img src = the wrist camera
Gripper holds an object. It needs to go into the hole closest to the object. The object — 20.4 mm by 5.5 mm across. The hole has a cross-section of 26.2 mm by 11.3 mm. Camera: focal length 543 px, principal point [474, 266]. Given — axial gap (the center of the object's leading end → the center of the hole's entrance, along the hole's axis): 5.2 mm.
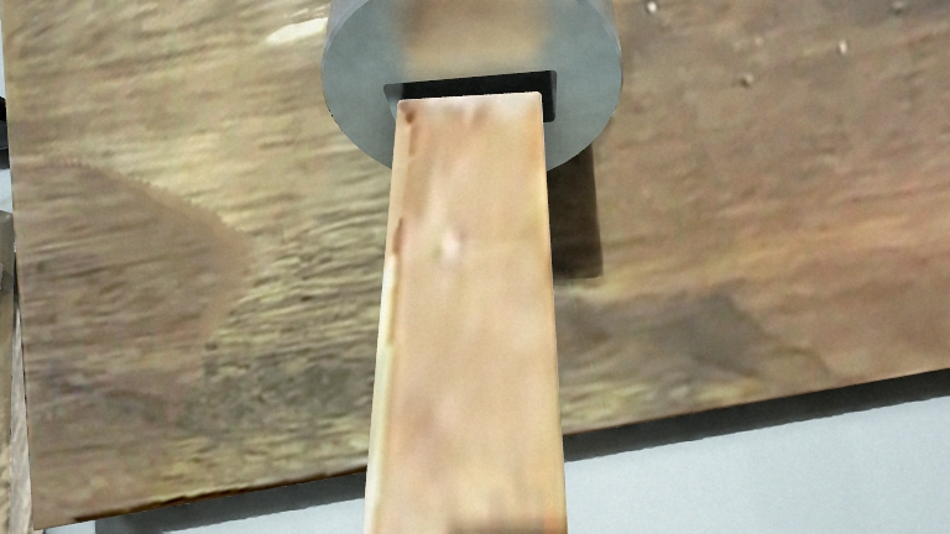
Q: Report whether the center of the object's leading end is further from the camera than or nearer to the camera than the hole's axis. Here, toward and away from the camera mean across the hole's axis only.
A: nearer

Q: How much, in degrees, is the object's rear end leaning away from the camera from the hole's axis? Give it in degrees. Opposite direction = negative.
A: 0.7

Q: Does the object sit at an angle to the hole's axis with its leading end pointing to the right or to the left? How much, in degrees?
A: 0.6 degrees right
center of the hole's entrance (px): [472, 103]
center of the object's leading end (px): [470, 107]
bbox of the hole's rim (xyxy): [381, 69, 557, 133]
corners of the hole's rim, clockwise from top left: [381, 84], [557, 69], [555, 121], [399, 133]
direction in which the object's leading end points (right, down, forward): [0.00, -0.91, 0.42]
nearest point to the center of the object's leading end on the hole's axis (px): [472, 130]
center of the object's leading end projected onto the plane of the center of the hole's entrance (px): [470, 80]
